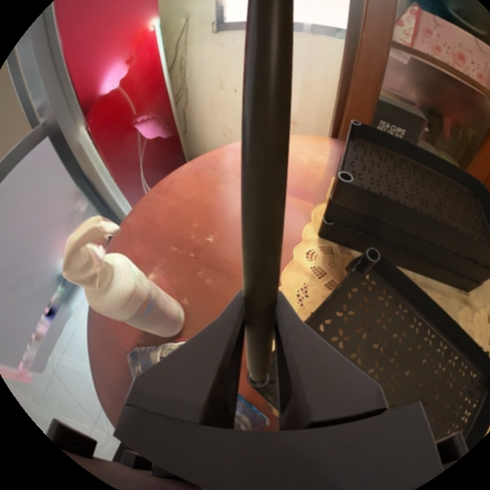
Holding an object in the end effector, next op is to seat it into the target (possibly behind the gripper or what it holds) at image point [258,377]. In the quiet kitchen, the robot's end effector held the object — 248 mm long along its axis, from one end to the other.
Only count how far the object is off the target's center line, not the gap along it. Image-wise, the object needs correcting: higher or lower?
Lower
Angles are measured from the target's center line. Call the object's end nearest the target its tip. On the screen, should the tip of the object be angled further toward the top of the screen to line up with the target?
Yes
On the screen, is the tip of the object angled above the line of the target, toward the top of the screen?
No
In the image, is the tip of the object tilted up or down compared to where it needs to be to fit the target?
down
